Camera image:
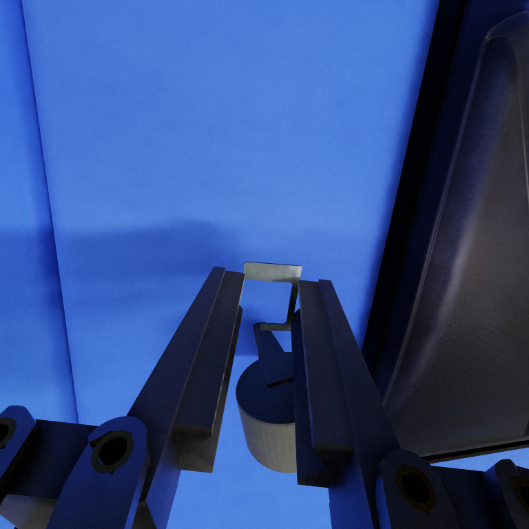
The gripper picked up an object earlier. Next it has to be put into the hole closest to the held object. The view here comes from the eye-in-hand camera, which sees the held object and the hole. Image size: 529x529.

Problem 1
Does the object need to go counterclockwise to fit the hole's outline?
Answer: Yes
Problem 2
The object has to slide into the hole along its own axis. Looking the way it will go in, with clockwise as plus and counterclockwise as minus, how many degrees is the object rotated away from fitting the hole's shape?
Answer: +7°
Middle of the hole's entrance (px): (283, 381)
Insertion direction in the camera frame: [0.15, 0.94, 0.30]
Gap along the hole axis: 25 mm
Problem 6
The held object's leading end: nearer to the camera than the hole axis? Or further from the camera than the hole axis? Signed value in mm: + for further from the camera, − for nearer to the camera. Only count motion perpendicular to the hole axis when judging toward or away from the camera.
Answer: 2
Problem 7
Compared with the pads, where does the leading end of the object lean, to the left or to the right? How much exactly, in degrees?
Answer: 0°
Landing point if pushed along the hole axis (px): (283, 379)
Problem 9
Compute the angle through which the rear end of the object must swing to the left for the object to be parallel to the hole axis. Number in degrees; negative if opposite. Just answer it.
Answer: 15
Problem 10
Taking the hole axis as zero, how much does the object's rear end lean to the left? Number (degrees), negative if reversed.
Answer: -15
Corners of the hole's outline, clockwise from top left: (266, 384), (297, 375), (299, 379), (267, 388)
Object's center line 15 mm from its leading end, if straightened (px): (270, 297)
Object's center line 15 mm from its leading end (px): (280, 297)
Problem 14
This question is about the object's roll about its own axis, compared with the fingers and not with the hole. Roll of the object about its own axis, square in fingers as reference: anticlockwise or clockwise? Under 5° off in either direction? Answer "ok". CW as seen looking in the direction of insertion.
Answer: Anticlockwise
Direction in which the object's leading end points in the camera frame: [-0.11, 0.94, 0.33]
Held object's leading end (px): (275, 330)
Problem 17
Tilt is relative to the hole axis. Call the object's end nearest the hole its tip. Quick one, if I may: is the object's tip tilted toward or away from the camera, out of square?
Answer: Away
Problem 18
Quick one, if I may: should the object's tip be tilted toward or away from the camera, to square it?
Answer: Toward
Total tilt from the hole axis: 15°
